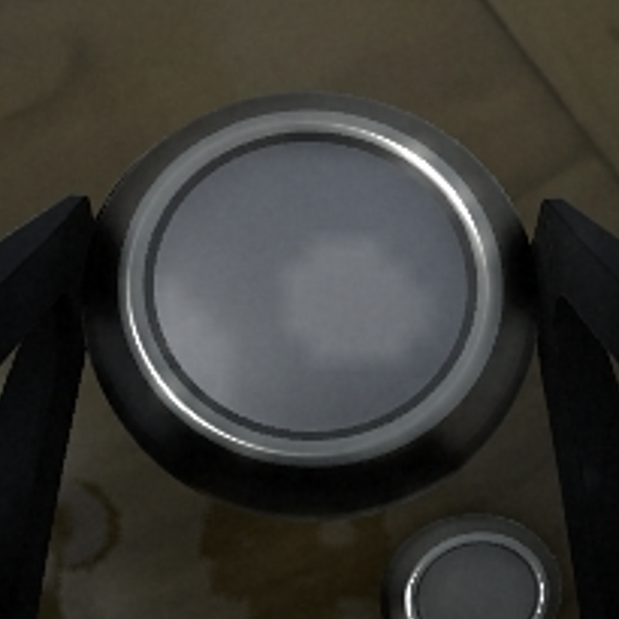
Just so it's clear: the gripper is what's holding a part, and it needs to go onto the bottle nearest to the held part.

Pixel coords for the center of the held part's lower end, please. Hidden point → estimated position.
(310, 301)
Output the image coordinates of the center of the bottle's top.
(280, 278)
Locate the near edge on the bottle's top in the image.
(278, 480)
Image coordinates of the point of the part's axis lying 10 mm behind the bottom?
(310, 283)
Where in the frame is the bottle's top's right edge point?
(484, 275)
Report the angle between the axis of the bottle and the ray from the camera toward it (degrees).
16
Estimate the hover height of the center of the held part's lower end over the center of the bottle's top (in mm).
1.0
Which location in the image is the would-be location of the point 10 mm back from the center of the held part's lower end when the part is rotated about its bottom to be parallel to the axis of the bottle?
(311, 283)
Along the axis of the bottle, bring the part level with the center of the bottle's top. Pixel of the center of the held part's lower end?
(310, 303)
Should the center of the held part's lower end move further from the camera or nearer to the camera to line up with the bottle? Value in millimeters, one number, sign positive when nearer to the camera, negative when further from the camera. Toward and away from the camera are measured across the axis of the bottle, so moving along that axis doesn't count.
-3.7
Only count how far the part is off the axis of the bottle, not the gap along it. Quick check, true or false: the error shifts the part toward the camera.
True
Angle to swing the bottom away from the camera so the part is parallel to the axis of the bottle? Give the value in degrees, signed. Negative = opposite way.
0
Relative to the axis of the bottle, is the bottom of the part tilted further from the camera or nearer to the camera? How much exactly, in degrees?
0°
